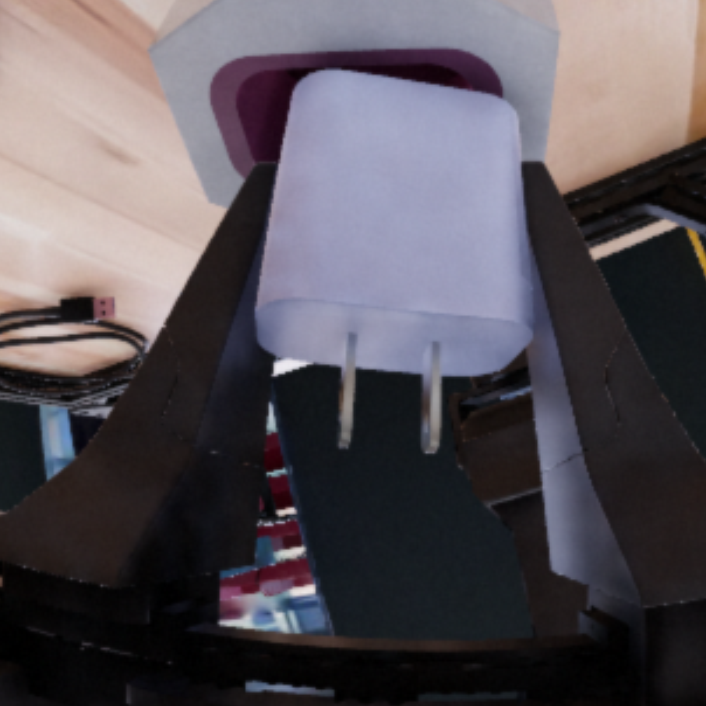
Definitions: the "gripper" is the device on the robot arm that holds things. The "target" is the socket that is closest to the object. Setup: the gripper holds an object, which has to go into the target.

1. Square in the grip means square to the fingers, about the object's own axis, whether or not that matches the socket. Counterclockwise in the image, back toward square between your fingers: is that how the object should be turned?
Yes

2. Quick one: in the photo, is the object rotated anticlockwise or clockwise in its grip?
It's rotated clockwise in its grip.

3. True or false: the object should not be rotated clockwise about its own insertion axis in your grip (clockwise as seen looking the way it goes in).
True

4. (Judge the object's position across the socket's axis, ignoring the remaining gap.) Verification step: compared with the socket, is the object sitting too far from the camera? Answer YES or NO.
NO

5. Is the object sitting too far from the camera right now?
No

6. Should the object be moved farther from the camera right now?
Yes

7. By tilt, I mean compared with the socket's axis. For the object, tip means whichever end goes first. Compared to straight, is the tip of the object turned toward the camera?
Yes

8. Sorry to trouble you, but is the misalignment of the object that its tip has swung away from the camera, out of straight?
No

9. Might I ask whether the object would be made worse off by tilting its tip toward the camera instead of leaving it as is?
Yes

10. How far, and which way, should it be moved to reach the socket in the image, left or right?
8.4 mm left

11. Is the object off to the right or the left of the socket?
It's off to the right.

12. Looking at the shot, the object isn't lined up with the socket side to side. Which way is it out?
Right

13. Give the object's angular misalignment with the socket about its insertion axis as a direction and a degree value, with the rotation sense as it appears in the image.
clockwise 15 deg
